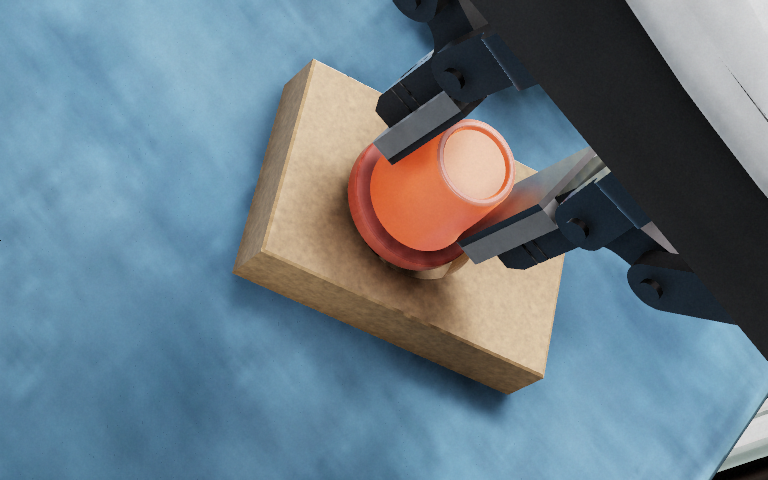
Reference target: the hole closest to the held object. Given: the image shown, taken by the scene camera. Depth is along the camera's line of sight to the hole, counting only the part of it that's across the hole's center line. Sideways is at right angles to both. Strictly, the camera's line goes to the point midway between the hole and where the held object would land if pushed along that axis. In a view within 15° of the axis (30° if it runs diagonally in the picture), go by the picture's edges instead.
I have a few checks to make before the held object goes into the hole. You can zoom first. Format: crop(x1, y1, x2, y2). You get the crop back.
crop(300, 120, 570, 390)
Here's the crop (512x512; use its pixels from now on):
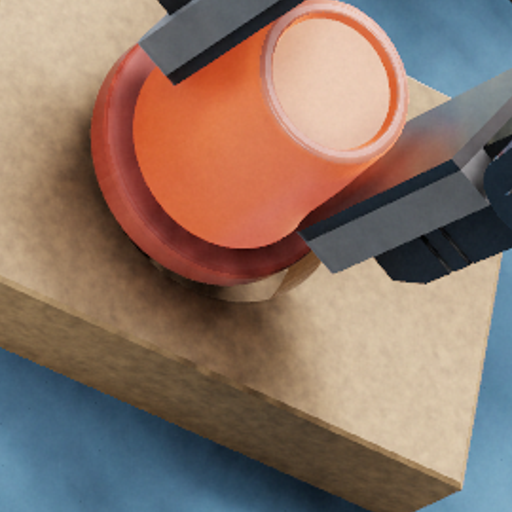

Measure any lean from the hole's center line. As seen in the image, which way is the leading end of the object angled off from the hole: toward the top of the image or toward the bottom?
top

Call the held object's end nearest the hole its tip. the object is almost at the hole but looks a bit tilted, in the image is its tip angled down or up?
its tip is angled up.

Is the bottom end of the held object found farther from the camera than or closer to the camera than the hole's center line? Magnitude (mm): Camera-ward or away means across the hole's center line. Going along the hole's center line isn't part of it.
3.3 mm closer

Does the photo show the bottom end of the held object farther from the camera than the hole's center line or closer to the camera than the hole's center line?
Closer

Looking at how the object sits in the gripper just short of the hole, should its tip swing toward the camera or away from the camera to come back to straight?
Its tip should swing 5° toward the camera.

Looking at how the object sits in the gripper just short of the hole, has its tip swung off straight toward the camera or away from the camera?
Its tip has swung 5° away from the camera.

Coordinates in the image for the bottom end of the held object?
(209, 156)

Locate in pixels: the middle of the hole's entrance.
(219, 165)

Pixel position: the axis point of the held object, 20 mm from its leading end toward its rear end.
(289, 108)

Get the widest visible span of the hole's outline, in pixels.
286

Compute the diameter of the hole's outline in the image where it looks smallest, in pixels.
225

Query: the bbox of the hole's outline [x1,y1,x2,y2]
[94, 33, 340, 301]

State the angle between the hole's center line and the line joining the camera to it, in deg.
38

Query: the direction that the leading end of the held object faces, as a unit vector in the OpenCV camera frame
[-0.46, 0.26, 0.85]

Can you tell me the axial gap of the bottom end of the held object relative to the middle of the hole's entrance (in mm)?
3.6

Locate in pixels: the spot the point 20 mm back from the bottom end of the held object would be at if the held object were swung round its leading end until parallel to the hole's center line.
(295, 96)

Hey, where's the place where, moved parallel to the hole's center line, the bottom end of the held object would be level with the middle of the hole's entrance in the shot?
(195, 166)
